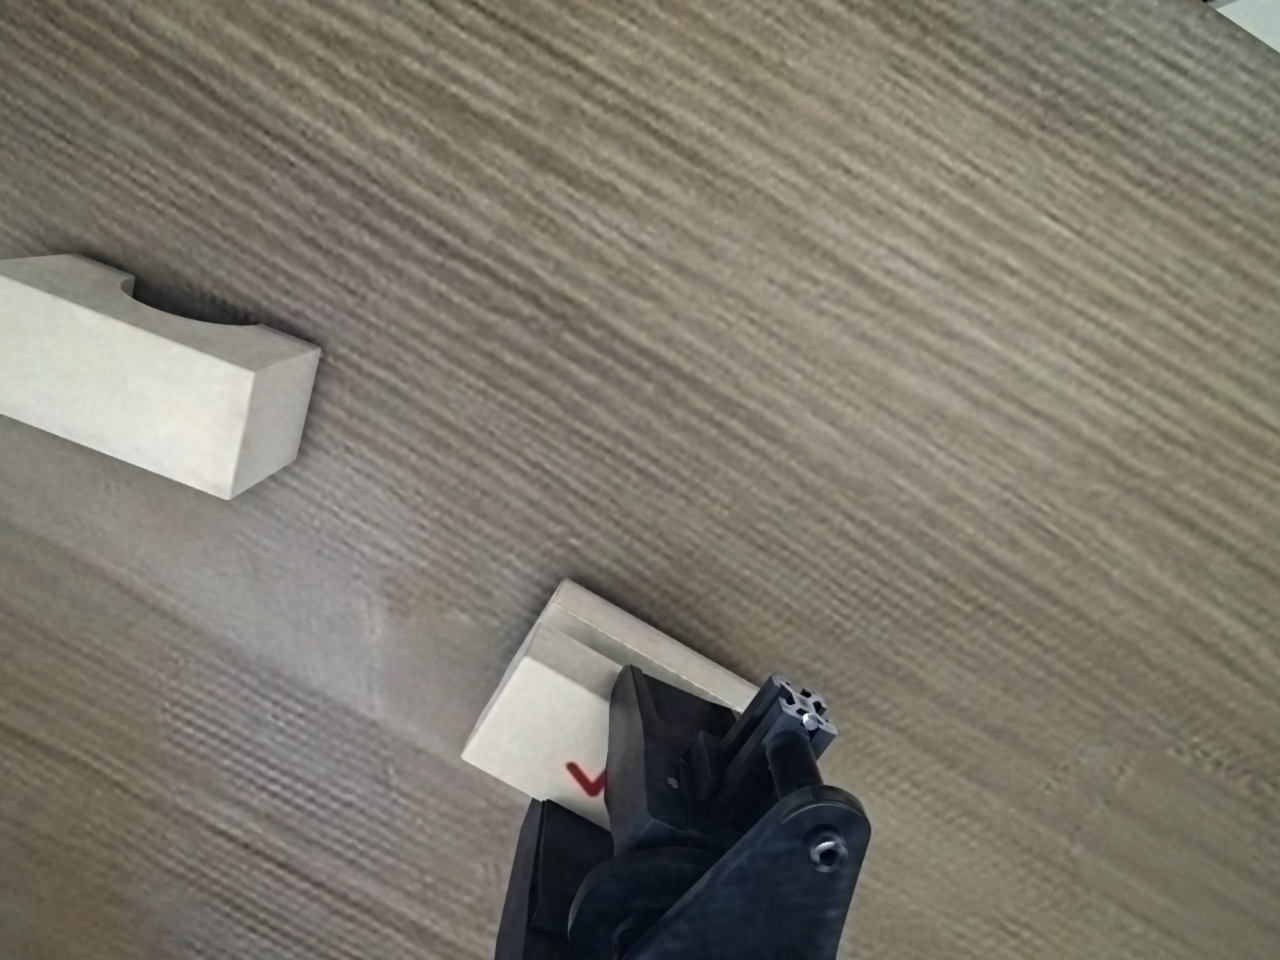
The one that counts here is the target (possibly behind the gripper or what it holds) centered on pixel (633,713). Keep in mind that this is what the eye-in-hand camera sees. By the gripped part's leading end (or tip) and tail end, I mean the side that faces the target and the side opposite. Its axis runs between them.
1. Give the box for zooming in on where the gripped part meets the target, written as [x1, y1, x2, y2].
[400, 460, 900, 960]
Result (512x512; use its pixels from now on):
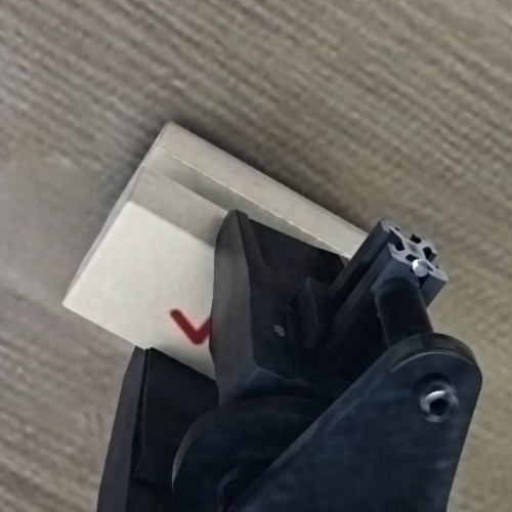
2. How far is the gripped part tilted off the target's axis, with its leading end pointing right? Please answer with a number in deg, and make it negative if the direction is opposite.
-1
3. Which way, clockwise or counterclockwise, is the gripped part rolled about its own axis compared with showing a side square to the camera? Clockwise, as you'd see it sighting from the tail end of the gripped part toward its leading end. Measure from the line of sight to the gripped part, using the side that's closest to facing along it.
Clockwise
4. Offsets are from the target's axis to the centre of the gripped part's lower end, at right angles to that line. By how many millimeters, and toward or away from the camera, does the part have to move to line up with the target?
2.8 mm away from the camera.
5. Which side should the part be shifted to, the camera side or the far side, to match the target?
The far side, 2.8 mm.
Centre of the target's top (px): [239, 260]
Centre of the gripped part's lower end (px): [233, 282]
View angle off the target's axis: 34°
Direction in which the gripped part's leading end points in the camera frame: [0.11, -0.33, 0.94]
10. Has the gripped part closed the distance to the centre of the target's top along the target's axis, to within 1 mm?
No
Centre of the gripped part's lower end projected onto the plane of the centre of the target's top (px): [240, 249]
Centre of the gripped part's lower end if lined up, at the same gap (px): [231, 293]
